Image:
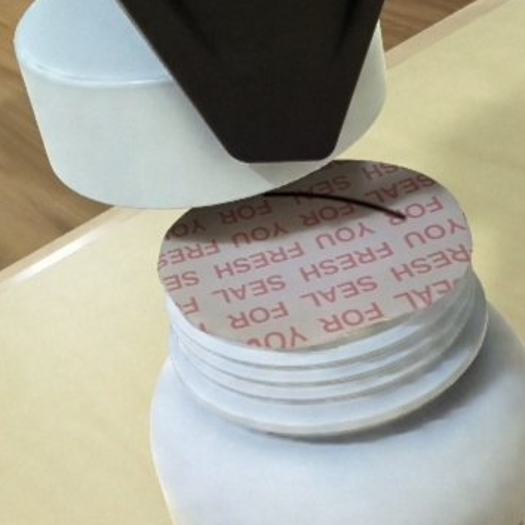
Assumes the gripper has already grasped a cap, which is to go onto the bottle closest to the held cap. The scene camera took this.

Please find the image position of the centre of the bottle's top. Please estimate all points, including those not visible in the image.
(306, 244)

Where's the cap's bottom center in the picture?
(213, 112)

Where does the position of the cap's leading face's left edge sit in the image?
(49, 149)

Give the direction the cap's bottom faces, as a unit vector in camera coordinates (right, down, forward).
[0.25, 0.78, 0.57]

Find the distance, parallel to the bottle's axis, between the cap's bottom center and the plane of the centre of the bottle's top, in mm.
8.1 mm

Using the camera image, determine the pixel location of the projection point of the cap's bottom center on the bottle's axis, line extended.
(295, 186)

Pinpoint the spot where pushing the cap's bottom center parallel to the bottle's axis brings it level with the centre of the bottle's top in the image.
(225, 165)

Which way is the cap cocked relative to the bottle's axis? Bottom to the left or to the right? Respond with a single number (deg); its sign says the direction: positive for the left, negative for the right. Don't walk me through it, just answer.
0

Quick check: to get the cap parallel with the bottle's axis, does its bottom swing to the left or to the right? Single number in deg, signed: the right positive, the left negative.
0

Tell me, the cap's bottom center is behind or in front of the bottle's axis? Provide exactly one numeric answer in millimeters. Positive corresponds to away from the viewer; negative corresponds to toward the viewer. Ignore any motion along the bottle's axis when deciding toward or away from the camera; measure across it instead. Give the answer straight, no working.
21.8

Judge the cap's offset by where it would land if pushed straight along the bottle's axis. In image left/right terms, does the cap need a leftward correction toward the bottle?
No

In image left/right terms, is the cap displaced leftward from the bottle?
Yes
